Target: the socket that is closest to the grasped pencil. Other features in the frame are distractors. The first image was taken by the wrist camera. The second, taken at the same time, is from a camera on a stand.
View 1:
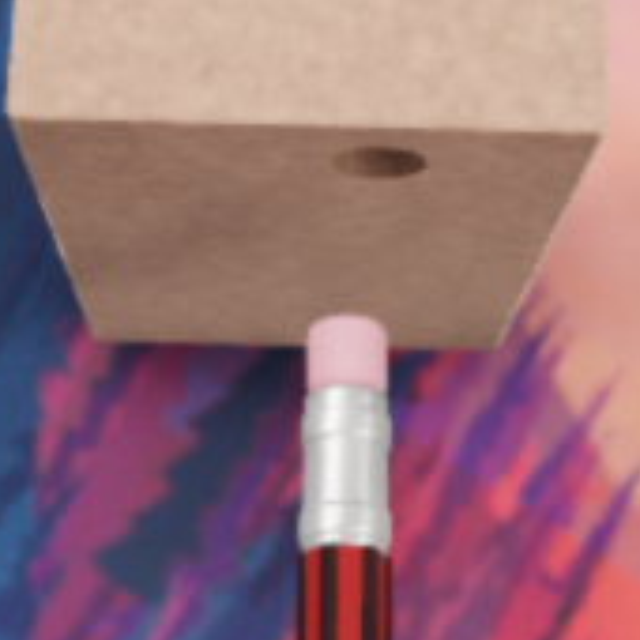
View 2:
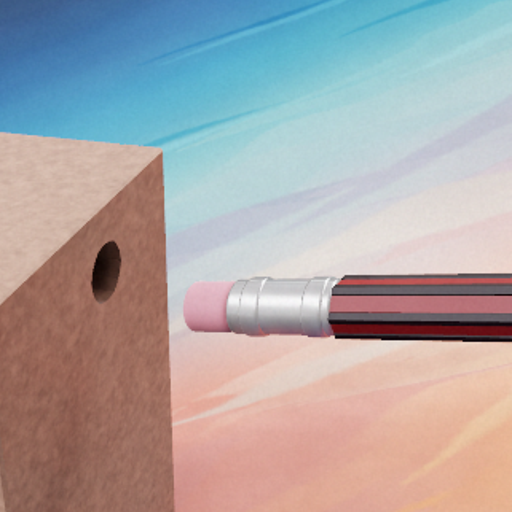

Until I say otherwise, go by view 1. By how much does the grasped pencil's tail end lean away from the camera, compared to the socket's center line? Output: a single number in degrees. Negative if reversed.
-9
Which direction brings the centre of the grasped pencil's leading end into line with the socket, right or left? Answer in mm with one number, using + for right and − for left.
2.6
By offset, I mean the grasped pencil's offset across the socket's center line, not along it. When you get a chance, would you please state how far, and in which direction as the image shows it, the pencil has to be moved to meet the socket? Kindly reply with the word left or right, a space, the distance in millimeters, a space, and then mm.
right 2.6 mm
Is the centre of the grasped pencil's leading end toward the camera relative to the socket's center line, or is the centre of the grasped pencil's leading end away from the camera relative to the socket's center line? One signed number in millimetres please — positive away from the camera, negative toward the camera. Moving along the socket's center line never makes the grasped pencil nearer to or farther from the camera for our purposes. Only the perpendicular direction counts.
1.7
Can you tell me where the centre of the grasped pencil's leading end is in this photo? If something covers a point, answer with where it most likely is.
(347, 327)
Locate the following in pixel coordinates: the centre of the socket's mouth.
(377, 163)
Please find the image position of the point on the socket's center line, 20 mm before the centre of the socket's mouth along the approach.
(375, 372)
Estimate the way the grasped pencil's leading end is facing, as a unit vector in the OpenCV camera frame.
[0.02, -0.90, 0.44]
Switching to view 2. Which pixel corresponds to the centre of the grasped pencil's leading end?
(192, 306)
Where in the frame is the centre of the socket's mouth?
(106, 272)
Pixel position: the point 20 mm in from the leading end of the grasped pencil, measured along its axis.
(325, 307)
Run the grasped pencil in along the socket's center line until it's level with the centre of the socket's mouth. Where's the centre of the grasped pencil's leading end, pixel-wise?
(99, 291)
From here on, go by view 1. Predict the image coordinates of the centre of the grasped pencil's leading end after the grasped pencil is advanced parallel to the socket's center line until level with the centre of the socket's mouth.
(349, 168)
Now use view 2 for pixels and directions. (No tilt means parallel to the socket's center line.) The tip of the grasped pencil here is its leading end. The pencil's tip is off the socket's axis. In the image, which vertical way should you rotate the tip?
Up
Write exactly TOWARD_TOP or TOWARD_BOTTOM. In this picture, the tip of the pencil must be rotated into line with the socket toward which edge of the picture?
TOWARD_TOP
